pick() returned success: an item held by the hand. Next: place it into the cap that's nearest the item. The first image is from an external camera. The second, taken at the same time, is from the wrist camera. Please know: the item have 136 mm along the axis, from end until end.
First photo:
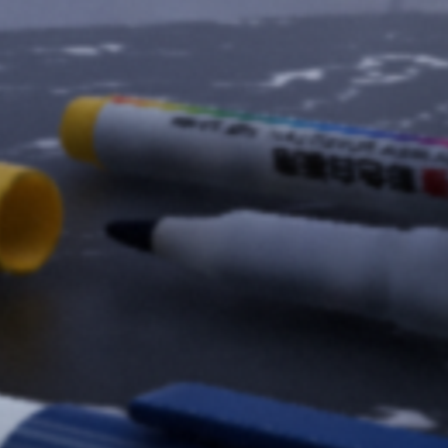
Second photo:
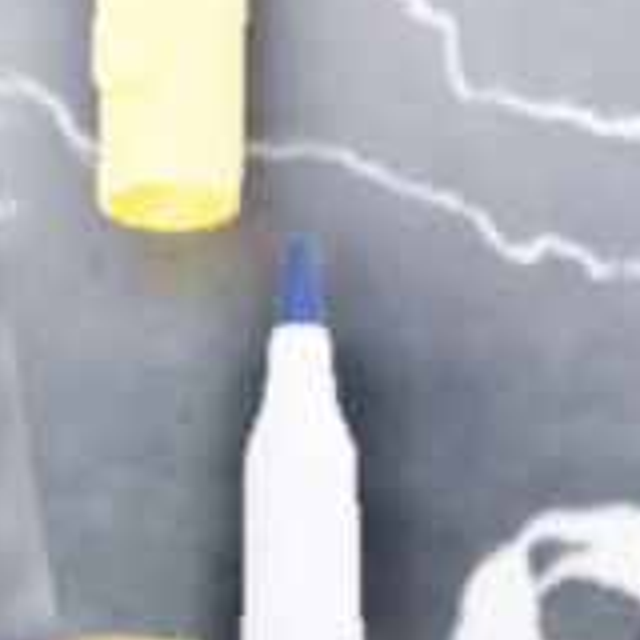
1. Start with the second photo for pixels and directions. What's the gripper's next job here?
Move the item 10.0 mm left. Then push it straight in.
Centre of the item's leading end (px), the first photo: [106, 228]
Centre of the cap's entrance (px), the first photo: [27, 223]
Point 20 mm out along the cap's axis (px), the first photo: [188, 253]
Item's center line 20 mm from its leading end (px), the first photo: [264, 254]
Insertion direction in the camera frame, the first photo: [-0.86, -0.14, 0.48]
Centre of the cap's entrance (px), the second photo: [169, 208]
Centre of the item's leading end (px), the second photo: [299, 237]
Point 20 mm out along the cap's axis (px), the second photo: [164, 467]
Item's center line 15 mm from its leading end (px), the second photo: [300, 429]
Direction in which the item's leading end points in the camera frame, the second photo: [0.02, -0.97, 0.24]
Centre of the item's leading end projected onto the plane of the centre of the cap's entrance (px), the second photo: [299, 213]
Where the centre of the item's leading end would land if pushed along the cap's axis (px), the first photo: [92, 226]
